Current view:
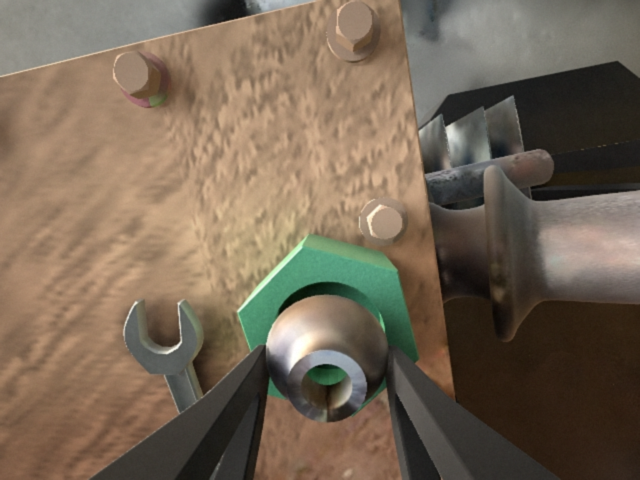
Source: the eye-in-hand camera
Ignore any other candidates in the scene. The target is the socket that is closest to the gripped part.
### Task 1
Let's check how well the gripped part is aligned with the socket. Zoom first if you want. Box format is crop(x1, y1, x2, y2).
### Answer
crop(250, 230, 450, 430)
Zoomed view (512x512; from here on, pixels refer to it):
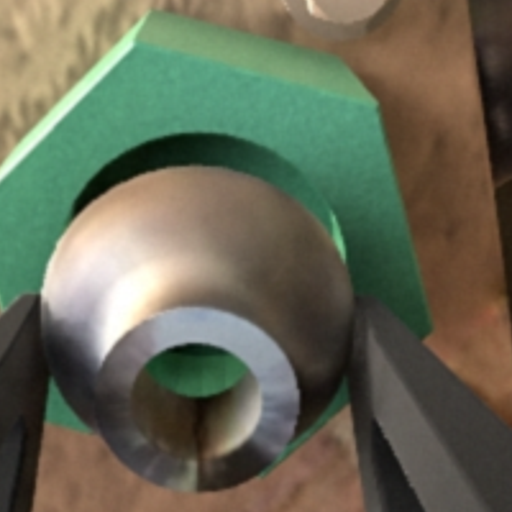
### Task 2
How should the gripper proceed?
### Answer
It's lined up and straight, so slide it straight in.
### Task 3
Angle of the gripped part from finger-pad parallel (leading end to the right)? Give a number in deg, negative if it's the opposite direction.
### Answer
0
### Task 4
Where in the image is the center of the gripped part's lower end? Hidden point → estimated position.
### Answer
(196, 304)
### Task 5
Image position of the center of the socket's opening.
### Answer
(200, 271)
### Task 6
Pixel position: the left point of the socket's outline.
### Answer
(56, 264)
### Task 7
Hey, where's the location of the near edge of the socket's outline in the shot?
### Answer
(205, 131)
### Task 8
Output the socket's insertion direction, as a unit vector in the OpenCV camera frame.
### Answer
[0.04, -0.16, 0.99]
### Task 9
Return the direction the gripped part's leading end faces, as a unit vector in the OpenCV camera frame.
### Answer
[0.03, -0.17, 0.98]
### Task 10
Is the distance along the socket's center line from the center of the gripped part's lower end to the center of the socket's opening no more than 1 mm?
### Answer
no
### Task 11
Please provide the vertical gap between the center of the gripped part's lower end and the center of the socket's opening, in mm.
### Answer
11 mm
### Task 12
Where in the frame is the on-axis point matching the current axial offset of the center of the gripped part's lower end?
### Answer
(199, 308)
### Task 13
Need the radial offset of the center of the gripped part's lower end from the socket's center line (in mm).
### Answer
1 mm
